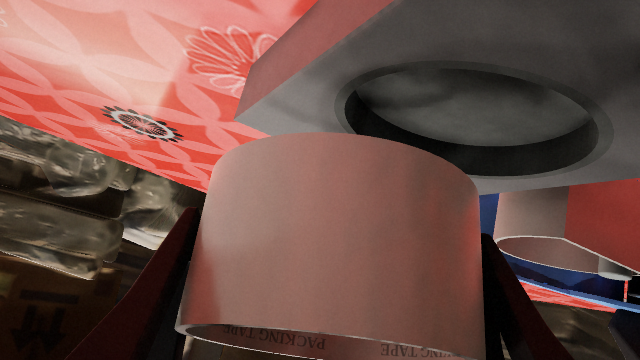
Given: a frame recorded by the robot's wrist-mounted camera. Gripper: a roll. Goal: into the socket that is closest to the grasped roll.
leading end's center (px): (341, 201)
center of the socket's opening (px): (459, 133)
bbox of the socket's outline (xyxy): [345, 68, 598, 176]
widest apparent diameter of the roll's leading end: 268 px
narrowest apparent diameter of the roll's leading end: 108 px
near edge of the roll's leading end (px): (332, 132)
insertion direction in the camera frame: [0.24, -0.93, 0.26]
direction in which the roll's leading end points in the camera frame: [0.11, -0.90, 0.43]
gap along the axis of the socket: 38.1 mm
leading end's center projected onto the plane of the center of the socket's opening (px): (367, 95)
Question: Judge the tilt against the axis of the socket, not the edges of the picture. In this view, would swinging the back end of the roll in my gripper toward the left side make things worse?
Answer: No
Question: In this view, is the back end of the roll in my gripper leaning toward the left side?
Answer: No
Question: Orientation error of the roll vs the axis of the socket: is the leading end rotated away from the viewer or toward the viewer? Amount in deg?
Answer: away, 9.0°
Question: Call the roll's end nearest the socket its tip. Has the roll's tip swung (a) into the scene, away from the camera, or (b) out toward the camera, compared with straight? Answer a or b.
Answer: a
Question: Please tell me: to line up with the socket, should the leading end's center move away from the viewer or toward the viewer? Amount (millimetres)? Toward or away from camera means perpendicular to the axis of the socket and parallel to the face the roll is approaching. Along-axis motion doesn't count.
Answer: away, 17.4 mm
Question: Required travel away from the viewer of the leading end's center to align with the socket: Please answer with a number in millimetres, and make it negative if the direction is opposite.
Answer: 17.4
